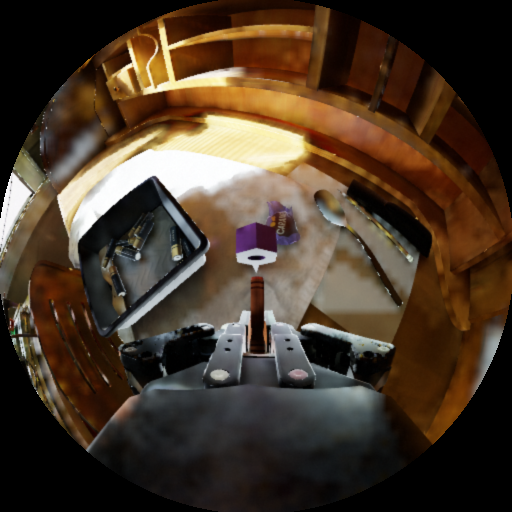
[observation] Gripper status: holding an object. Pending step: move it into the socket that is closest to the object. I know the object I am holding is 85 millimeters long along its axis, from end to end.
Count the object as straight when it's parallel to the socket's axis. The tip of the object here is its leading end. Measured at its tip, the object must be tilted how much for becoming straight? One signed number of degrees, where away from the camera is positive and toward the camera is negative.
-4°
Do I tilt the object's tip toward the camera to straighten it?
Yes.
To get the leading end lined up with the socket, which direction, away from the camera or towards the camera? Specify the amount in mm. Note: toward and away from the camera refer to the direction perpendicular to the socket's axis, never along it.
Hard to tell from this view: somewhere between 9.0 mm towards and 1.0 mm away. A closer look or another angle would help.
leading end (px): (257, 277)
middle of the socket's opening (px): (256, 257)
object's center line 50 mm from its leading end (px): (257, 330)
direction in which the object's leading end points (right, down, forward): [0.00, -0.89, 0.46]
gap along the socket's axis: 18.9 mm
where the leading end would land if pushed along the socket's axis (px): (256, 259)
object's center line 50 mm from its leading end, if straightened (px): (258, 331)
